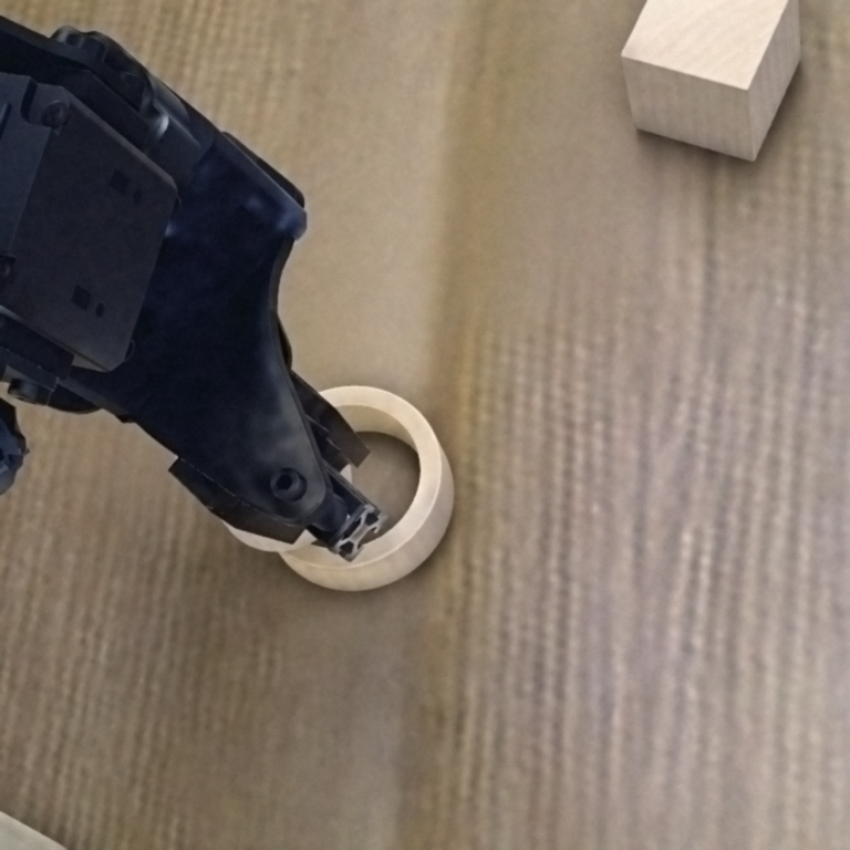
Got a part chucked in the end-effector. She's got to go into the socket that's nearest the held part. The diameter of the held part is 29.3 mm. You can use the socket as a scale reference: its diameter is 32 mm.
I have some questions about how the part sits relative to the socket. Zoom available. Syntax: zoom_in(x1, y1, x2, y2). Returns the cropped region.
zoom_in(50, 350, 440, 740)
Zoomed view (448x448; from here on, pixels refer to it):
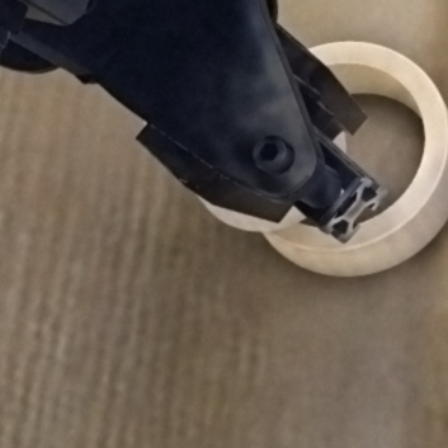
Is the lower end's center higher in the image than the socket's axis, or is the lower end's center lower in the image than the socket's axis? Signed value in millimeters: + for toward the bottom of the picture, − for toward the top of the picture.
2
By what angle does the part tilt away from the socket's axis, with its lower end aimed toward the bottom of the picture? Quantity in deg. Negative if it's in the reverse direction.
1
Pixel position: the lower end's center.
(269, 157)
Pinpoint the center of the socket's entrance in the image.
(337, 143)
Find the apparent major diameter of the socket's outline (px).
179 px
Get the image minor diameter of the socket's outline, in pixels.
159 px
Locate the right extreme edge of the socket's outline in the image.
(425, 136)
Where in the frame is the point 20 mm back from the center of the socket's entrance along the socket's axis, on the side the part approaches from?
(310, 100)
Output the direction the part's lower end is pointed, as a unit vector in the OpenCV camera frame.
[0.21, 0.42, 0.88]
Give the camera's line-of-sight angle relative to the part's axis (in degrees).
28°
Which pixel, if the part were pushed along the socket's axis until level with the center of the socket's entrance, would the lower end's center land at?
(271, 160)
